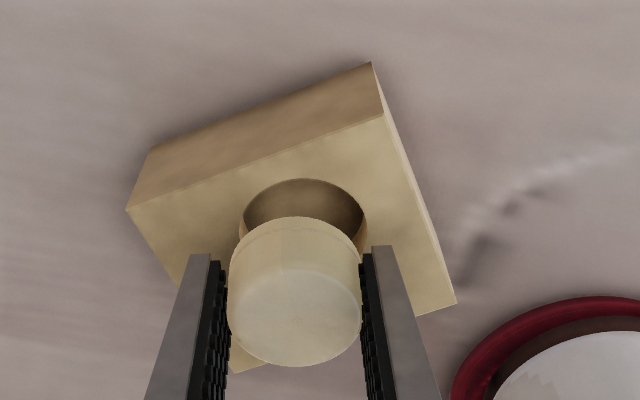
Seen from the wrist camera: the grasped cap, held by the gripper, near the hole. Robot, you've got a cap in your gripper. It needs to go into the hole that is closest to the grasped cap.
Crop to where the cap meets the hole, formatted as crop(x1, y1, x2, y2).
crop(210, 160, 440, 390)
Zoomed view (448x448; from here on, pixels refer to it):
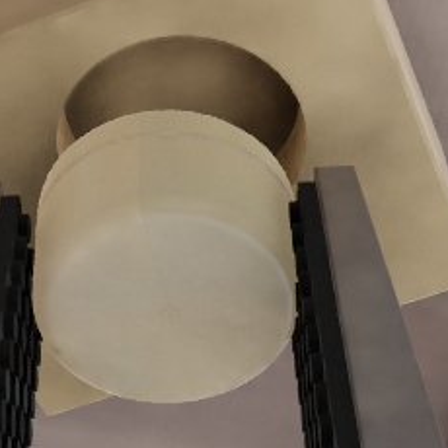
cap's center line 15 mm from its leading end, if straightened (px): (166, 299)
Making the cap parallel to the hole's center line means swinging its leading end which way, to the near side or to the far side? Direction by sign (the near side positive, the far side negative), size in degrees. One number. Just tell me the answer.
0
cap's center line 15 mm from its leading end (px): (167, 299)
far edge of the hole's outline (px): (181, 242)
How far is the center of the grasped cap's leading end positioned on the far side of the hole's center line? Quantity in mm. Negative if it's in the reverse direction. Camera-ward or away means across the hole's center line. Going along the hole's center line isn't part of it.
2.5
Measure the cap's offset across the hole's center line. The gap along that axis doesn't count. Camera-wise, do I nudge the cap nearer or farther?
nearer
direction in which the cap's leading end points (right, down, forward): [-0.03, -0.52, 0.85]
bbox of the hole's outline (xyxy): [57, 35, 307, 242]
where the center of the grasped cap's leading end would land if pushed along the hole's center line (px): (167, 160)
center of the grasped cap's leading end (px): (167, 214)
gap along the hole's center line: 11.0 mm
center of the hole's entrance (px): (182, 144)
